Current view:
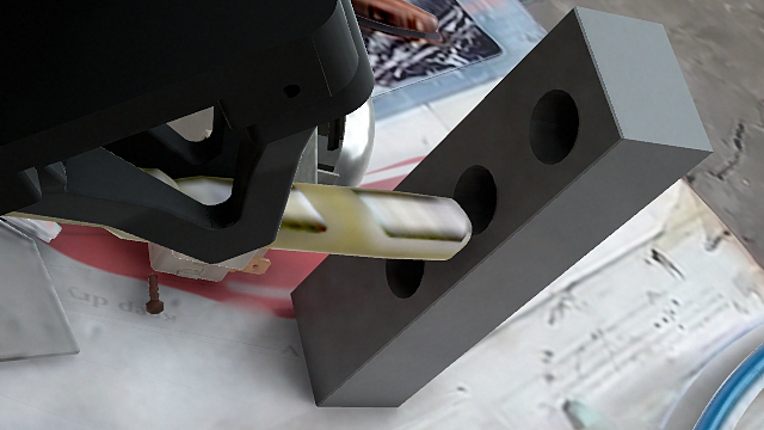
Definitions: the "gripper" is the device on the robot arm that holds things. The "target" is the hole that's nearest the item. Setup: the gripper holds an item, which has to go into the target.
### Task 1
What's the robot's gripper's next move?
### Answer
Move the item 6.9 mm up in the image and 6.1 mm away from the camera. Then guide it straight in.

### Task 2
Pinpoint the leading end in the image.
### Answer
x=464, y=230

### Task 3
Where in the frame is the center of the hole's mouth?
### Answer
x=474, y=200

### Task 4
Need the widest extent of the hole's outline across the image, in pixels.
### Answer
71 px

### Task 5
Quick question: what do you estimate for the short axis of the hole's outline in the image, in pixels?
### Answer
43 px

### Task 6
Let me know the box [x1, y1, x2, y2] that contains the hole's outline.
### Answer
[453, 165, 496, 235]

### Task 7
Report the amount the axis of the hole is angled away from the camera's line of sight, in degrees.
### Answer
52.6°

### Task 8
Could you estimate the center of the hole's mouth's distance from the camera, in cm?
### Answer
33.7 cm

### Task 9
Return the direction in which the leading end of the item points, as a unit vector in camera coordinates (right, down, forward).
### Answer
[0.84, 0.07, 0.54]

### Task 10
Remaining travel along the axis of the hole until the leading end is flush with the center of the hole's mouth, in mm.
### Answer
6.7 mm

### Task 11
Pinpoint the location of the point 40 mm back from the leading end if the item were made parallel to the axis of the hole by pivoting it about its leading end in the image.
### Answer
x=309, y=216

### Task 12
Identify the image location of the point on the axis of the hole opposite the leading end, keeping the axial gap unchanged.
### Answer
x=450, y=197

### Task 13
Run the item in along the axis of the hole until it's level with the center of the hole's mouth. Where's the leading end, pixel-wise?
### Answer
x=487, y=232
